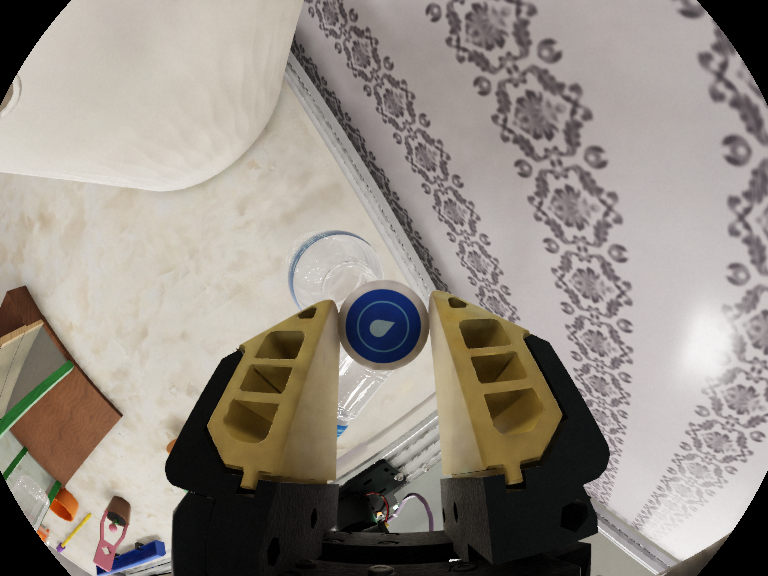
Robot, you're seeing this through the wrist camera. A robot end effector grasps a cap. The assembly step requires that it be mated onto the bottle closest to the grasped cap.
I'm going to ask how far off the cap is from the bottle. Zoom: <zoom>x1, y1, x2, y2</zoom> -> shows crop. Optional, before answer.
<zoom>300, 260, 460, 420</zoom>
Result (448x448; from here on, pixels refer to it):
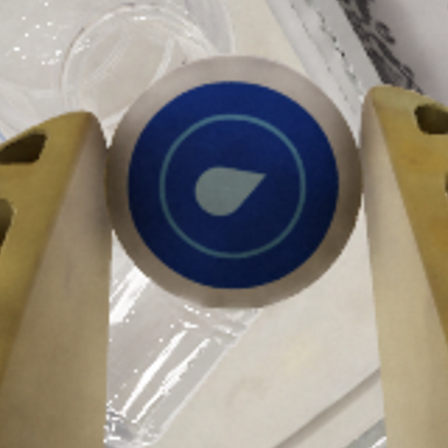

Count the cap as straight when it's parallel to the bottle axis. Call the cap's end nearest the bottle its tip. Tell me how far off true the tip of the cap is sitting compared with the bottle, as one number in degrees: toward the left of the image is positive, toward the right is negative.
-22°

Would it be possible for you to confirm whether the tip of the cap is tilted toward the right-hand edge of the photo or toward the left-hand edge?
It is tilted toward the right-hand edge.

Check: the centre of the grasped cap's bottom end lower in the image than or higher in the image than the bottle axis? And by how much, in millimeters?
1.8 mm lower

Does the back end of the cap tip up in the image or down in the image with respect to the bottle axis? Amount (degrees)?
10° up
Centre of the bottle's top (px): x=161, y=100
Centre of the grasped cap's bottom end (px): x=236, y=170
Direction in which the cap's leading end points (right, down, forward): [0.03, -0.01, 1.00]
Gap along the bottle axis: 36.6 mm
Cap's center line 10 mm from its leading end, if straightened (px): x=265, y=193
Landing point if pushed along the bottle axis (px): x=162, y=110
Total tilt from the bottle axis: 24°
